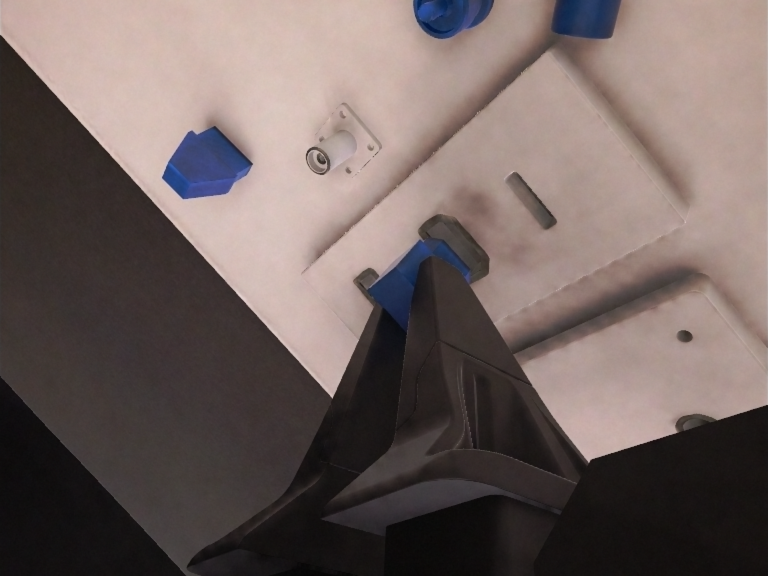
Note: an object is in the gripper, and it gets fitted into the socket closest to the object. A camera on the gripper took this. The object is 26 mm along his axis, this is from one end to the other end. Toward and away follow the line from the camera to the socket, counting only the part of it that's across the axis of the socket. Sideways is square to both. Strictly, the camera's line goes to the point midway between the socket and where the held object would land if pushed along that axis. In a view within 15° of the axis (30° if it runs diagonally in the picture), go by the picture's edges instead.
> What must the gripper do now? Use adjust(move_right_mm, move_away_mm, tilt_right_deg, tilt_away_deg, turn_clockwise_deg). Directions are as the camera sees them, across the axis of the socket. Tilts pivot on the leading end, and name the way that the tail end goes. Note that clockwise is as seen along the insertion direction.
adjust(-0.4, 0.6, -1, 5, 0)

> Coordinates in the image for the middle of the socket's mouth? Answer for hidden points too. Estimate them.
x=456, y=248

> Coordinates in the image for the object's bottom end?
x=446, y=262

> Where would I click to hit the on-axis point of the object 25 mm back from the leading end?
x=410, y=309

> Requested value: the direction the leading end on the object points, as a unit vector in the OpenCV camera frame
[0.44, -0.49, 0.75]

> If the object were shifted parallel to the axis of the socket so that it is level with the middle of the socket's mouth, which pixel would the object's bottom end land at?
x=458, y=248
